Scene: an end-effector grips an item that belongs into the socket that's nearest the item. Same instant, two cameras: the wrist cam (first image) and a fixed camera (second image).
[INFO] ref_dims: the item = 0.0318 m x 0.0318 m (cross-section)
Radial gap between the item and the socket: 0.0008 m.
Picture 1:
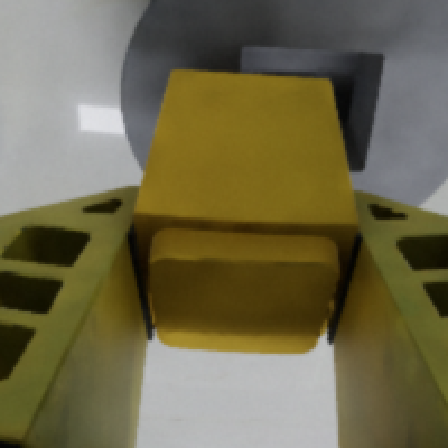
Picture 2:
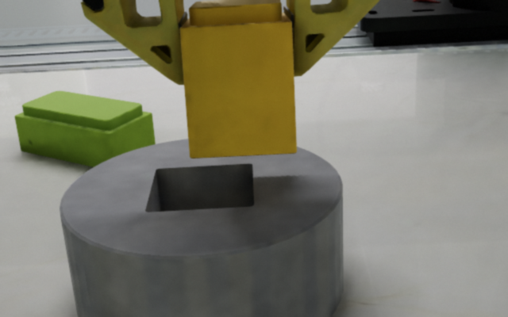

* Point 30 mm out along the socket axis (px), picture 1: (321, 189)
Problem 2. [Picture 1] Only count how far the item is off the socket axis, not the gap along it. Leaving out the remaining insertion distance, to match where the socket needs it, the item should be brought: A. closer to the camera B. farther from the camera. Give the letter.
B
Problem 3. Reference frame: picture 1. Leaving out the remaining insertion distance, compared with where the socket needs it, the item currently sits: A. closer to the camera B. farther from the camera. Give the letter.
A
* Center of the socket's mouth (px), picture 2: (202, 186)
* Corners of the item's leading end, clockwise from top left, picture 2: (197, 133), (292, 128), (297, 153), (189, 158)
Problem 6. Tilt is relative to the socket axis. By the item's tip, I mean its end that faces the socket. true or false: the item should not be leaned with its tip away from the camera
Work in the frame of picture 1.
false
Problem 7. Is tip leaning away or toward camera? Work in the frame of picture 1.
toward
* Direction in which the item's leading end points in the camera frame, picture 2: [0.05, 0.96, 0.27]
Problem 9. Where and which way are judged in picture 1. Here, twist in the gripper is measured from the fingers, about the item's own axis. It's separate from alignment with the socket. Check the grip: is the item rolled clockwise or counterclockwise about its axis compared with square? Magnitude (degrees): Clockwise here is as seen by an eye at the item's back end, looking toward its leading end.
Clockwise, 1 degree
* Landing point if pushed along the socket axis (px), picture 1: (247, 103)
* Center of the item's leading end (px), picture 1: (246, 137)
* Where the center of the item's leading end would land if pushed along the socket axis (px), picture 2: (246, 186)
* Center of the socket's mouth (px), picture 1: (307, 113)
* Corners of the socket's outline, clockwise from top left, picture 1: (241, 45), (385, 53), (363, 172), (235, 167)
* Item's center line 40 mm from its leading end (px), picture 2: (236, 14)
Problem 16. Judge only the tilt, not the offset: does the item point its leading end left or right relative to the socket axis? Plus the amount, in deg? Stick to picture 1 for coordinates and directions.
Right, 1 degree
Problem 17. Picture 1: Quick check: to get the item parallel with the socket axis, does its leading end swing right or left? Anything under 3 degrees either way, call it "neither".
neither
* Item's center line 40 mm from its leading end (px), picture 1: (240, 295)
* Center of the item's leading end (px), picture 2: (244, 142)
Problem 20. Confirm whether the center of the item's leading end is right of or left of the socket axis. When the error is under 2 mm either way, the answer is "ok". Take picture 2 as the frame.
Right
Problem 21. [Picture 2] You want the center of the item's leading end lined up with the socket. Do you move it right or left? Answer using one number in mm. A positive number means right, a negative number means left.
-14.5
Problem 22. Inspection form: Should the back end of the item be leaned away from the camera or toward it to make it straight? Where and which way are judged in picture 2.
The back end should be leaned 7° toward the camera.
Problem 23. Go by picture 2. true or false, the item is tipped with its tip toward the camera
true
